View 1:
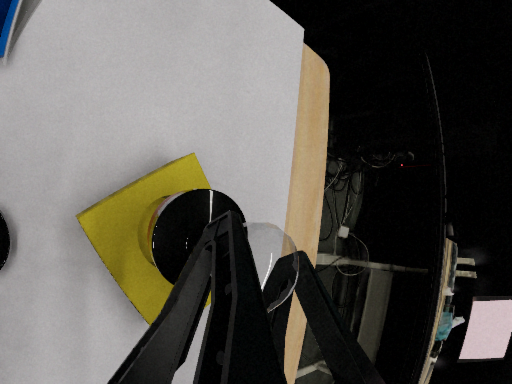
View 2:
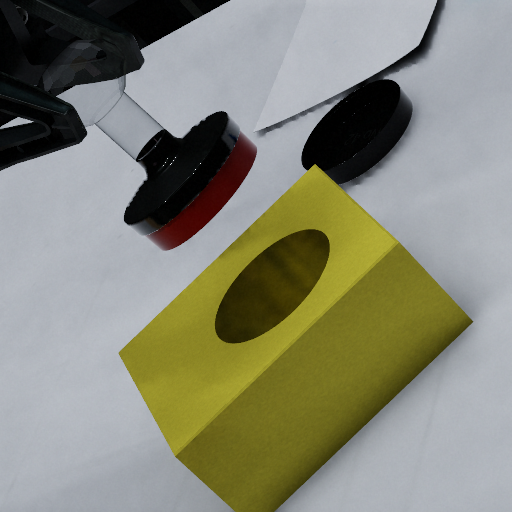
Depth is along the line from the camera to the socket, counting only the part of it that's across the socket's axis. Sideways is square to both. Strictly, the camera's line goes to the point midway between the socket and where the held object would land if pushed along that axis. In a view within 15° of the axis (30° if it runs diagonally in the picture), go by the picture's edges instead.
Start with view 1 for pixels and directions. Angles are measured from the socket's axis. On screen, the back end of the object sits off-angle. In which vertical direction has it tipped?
Down
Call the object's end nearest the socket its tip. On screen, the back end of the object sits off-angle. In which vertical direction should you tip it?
Up
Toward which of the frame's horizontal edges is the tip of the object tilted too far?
Toward the top edge
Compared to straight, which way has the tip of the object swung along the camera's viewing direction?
Away from the camera
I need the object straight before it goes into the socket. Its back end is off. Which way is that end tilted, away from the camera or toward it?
Toward the camera.
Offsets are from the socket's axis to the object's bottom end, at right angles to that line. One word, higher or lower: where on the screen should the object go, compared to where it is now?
lower
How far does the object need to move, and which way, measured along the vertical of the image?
1 mm toward the bottom
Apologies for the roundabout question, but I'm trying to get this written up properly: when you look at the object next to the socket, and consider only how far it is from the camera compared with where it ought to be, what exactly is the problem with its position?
It's too close to the camera
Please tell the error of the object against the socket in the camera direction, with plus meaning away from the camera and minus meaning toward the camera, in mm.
-7 mm
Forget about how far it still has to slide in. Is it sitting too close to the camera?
Yes
